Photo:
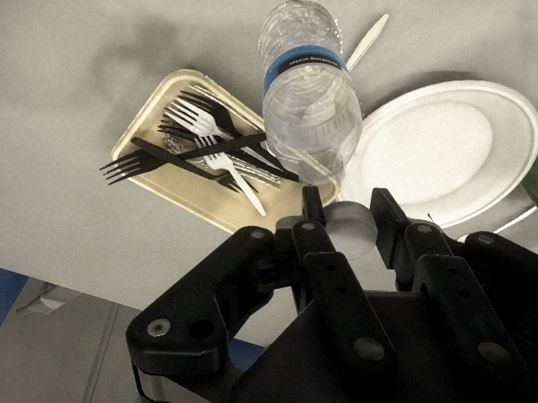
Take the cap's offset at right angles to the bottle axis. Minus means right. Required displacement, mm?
5.7 mm
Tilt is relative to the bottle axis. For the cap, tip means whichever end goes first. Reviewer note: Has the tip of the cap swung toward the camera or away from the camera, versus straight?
The tip has swung 6° away from the camera.
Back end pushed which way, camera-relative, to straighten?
Away from the camera.
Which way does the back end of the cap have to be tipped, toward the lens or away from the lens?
Away from the lens
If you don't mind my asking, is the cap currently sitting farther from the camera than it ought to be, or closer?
farther
